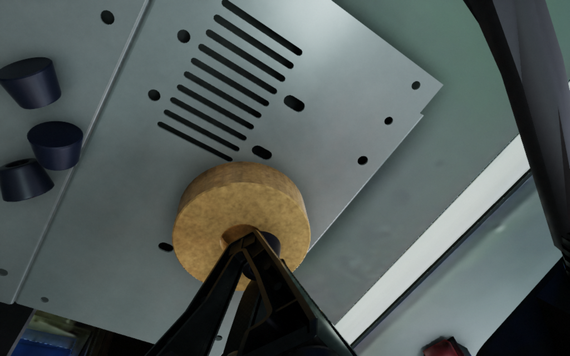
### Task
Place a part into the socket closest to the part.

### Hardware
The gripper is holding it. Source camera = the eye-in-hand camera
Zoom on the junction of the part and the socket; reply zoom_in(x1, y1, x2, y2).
zoom_in(200, 180, 330, 310)
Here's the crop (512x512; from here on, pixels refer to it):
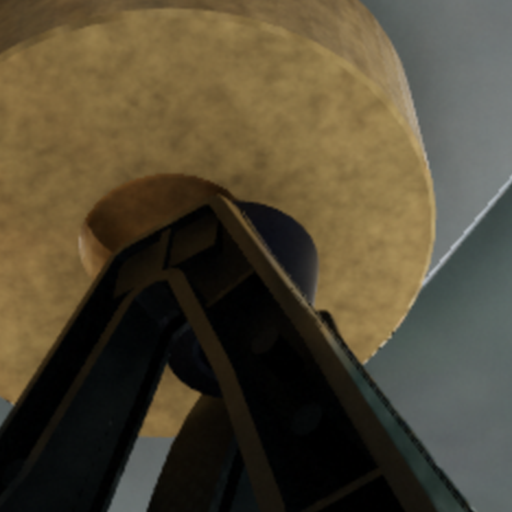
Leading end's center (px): [232, 265]
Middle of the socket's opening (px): [168, 244]
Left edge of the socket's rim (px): [79, 249]
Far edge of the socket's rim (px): [171, 312]
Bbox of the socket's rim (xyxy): [79, 173, 255, 312]
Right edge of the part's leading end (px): [318, 262]
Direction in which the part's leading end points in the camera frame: [-0.08, -0.52, 0.85]
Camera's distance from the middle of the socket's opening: 17.2 cm
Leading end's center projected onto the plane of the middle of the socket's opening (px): [230, 223]
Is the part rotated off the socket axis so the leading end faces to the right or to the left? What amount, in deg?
Right, 1.0 degrees
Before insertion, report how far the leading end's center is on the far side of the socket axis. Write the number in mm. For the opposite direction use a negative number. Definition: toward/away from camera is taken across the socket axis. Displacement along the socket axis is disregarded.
-2.7
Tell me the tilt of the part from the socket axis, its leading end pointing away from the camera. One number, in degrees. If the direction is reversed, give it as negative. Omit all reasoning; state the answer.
-0.9
